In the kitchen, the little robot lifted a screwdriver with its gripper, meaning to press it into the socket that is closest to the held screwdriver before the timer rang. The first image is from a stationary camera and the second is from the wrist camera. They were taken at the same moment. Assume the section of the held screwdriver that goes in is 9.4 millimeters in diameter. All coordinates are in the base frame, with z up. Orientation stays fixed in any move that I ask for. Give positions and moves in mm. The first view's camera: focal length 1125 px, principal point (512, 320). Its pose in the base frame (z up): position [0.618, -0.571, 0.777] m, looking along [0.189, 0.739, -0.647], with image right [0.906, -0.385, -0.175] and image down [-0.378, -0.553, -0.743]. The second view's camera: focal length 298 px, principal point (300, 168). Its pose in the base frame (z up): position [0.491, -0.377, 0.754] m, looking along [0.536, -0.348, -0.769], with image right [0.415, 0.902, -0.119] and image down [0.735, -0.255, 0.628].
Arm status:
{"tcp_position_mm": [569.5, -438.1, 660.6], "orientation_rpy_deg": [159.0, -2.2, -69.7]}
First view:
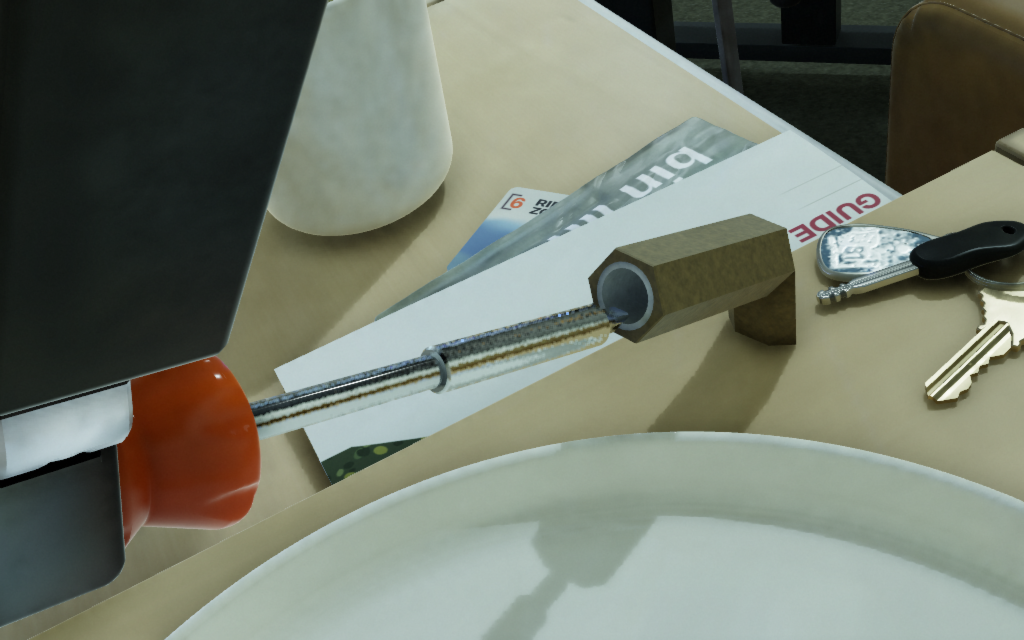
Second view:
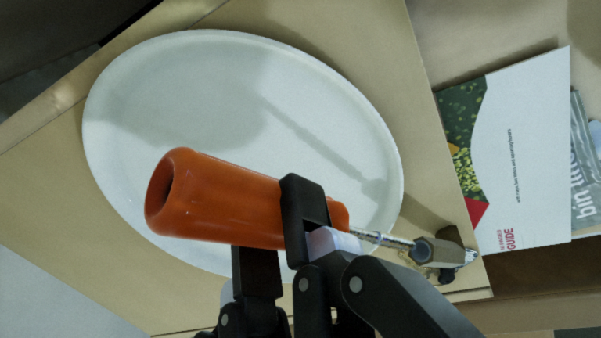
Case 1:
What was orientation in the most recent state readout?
[159.0, -2.2, -69.7]
